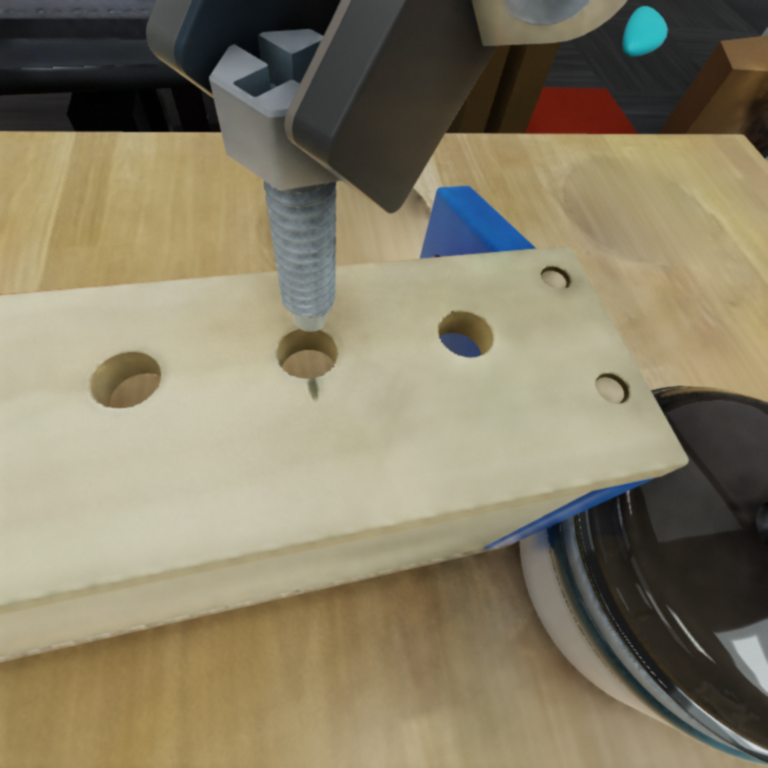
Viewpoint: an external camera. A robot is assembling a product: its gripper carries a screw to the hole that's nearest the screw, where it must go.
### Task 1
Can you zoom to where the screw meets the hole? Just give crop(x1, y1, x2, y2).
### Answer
crop(120, 180, 420, 480)
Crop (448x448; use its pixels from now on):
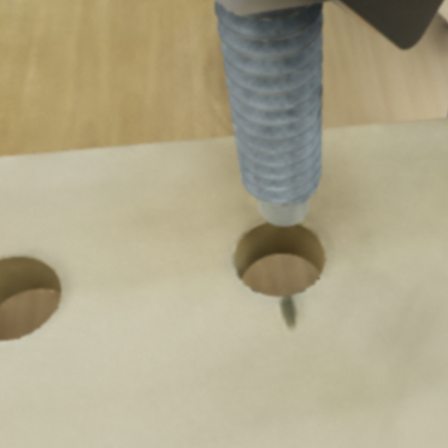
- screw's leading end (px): (284, 208)
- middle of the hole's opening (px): (279, 256)
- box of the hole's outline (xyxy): [234, 220, 324, 295]
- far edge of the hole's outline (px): (277, 219)
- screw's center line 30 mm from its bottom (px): (272, 44)
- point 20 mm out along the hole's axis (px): (273, 175)
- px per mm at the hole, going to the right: 6.3
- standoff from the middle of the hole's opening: 10.2 mm
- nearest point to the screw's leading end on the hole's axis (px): (277, 219)
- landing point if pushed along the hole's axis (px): (286, 246)

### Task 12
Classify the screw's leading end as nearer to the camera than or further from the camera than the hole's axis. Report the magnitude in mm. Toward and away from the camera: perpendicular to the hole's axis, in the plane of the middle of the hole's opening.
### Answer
further, 1.9 mm

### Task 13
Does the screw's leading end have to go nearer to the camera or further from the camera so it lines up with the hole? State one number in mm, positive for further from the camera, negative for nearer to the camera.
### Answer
-1.9

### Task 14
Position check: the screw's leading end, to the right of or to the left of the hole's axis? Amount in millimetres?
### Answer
right, 1.1 mm

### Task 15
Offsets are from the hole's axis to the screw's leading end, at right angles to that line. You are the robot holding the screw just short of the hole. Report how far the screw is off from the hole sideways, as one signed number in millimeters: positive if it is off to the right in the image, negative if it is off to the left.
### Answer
+1.1 mm

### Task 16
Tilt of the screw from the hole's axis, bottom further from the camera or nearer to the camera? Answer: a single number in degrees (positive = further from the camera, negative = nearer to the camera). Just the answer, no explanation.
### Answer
+1
